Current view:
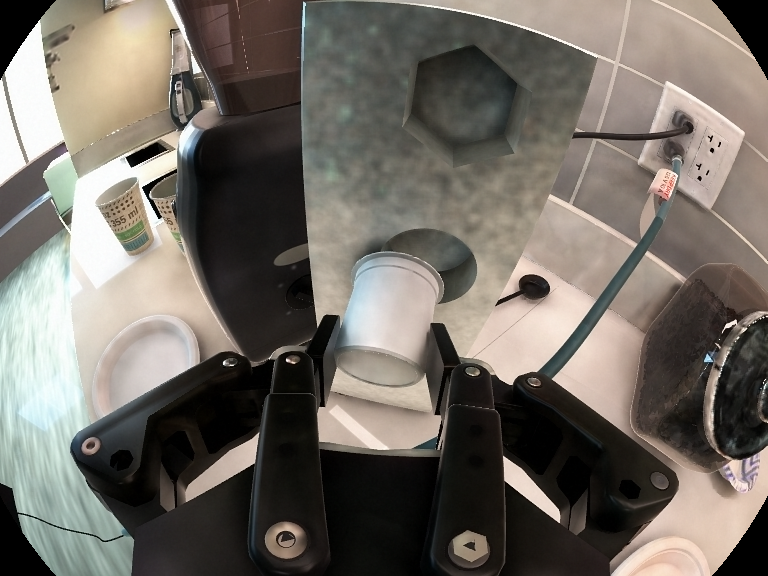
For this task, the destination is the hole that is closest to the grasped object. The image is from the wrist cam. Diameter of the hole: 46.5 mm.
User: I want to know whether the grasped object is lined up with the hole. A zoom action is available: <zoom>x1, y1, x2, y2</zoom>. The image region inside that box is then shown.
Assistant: <zoom>310, 190, 540, 420</zoom>
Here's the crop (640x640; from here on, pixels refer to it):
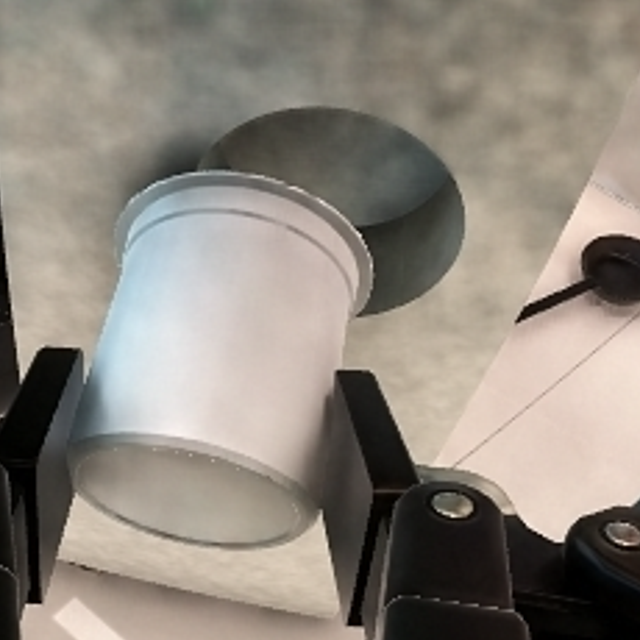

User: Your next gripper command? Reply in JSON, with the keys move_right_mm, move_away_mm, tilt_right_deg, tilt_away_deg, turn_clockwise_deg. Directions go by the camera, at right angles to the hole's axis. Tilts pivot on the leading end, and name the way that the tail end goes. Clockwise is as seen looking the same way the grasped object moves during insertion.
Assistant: {"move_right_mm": 12.6, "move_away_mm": -10.9, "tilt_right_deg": 0, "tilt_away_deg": -6, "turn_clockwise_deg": 0}

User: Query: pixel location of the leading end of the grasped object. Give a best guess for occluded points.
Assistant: (242, 261)

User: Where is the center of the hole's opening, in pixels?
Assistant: (325, 223)

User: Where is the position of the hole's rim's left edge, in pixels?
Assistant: (188, 197)

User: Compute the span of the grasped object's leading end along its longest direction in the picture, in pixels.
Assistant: 262

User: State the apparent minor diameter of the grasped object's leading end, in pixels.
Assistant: 165

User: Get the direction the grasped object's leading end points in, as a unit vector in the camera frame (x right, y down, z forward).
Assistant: [0.20, -0.77, 0.61]

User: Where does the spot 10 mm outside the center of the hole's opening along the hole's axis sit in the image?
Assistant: (319, 265)

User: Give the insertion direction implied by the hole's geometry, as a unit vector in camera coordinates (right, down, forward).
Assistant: [0.20, -0.70, 0.69]

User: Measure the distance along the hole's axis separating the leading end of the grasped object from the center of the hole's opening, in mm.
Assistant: 2

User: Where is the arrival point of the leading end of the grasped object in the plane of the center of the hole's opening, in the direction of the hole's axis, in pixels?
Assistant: (244, 255)

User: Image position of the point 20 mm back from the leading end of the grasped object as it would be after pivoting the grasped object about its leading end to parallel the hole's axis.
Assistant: (221, 349)
